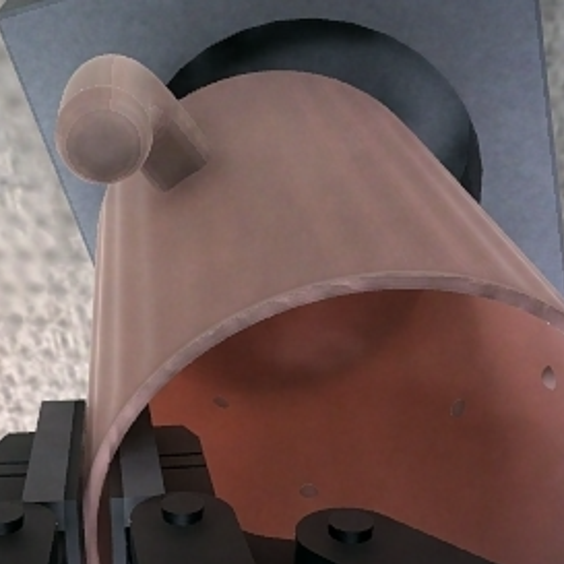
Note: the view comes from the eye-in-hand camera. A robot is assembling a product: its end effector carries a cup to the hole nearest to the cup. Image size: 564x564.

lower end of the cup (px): (266, 238)
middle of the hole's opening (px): (302, 194)
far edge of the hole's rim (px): (289, 337)
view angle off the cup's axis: 26°
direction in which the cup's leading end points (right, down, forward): [-0.06, -0.53, 0.85]
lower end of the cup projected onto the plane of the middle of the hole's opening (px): (268, 219)
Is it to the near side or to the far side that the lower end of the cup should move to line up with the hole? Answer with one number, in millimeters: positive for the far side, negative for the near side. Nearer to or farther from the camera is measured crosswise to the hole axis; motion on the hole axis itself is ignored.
-6.8
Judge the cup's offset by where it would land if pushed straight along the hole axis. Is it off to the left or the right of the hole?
left
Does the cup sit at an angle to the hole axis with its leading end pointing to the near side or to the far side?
far side
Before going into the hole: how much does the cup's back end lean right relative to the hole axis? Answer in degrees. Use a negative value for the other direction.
11
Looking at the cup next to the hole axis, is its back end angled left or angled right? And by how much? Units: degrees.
right, 11°
